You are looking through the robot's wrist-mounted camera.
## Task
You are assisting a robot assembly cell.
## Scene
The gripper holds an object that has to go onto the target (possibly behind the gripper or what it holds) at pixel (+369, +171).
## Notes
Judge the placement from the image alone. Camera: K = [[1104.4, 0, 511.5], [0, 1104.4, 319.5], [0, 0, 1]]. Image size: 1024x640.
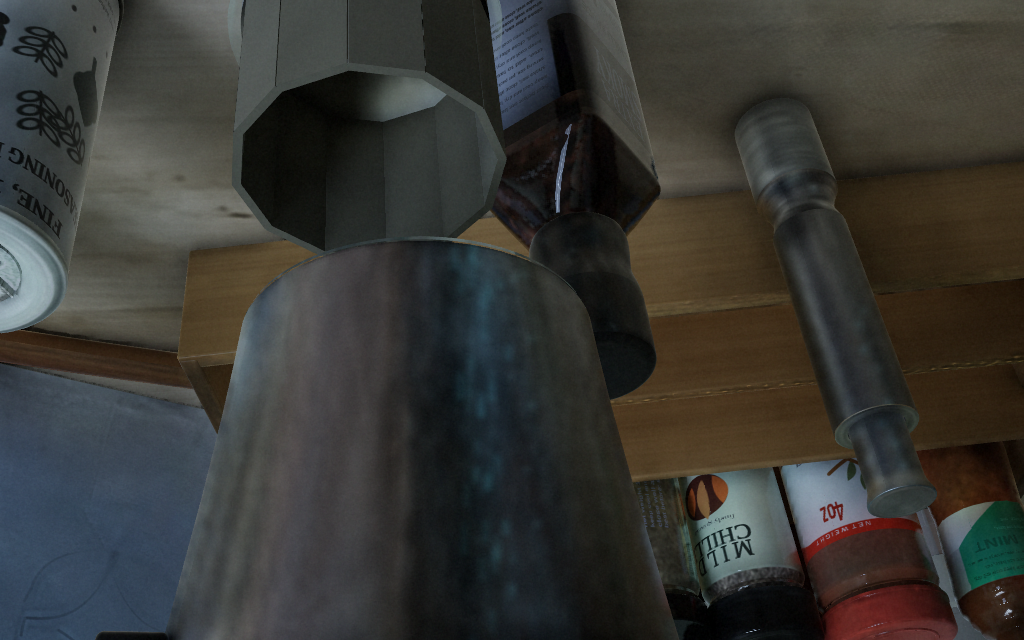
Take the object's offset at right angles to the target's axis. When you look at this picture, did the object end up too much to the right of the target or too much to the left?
right
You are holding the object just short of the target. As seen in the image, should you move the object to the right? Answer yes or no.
No
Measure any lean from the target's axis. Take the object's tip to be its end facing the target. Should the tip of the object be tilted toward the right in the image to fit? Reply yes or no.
no
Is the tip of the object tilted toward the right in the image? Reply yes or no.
yes
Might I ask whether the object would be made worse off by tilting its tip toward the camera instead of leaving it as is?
Yes
